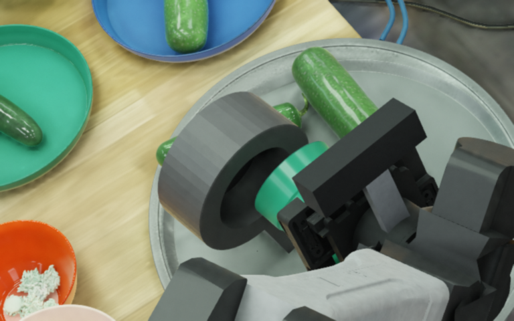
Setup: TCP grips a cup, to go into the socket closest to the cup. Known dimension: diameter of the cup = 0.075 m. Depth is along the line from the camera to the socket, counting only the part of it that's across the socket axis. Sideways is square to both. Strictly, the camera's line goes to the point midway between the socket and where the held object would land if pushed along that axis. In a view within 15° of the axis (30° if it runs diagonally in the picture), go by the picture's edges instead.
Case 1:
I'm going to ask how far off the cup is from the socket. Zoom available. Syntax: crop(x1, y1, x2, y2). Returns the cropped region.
crop(180, 40, 390, 250)
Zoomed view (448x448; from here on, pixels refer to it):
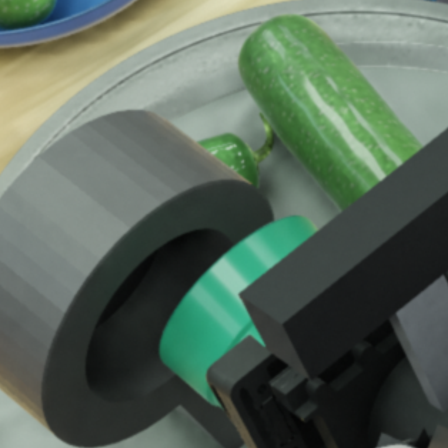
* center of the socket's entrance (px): (162, 316)
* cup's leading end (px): (235, 290)
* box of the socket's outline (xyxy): [85, 228, 236, 402]
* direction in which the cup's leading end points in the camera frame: [-0.65, -0.67, 0.36]
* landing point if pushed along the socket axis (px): (210, 270)
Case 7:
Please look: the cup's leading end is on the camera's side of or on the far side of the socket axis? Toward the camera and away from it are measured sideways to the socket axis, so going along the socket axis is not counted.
far side
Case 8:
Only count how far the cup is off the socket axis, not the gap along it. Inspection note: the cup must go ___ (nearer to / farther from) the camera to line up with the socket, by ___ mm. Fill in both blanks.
Nearer to, 7 mm
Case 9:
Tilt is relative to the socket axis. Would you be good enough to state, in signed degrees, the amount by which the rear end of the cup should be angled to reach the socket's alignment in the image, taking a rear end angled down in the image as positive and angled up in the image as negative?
-7°
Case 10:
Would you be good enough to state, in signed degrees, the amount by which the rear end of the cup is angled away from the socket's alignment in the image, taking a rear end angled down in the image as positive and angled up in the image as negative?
+7°
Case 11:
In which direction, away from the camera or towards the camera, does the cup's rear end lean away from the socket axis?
away
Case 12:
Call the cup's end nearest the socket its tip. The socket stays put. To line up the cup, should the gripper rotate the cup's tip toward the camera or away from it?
Rotate the tip 9° away from the camera.
